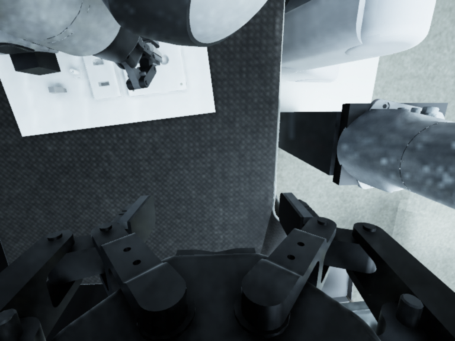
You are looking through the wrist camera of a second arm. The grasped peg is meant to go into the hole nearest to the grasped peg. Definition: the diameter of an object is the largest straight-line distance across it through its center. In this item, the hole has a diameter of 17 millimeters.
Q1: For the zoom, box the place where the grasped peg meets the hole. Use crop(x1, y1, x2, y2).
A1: crop(110, 0, 210, 100)
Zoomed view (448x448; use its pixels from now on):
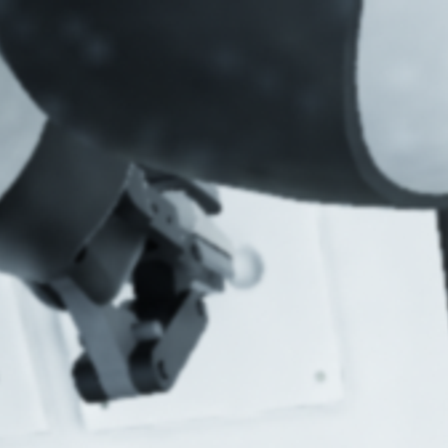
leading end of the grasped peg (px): [214, 254]
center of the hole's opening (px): [241, 265]
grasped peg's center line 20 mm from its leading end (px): [199, 239]
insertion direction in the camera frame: [-0.05, -0.26, 0.96]
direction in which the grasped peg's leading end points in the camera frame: [-0.04, -0.25, 0.97]
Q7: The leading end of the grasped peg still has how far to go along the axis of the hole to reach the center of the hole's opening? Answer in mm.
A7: Hard to tell from this far: roughly 0 to 38 mm. A closer look would settle it.
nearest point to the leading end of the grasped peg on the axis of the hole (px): [230, 254]
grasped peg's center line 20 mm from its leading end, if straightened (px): [200, 240]
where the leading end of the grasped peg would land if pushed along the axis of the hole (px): [226, 265]
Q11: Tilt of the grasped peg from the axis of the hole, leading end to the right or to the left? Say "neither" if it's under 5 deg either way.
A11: neither
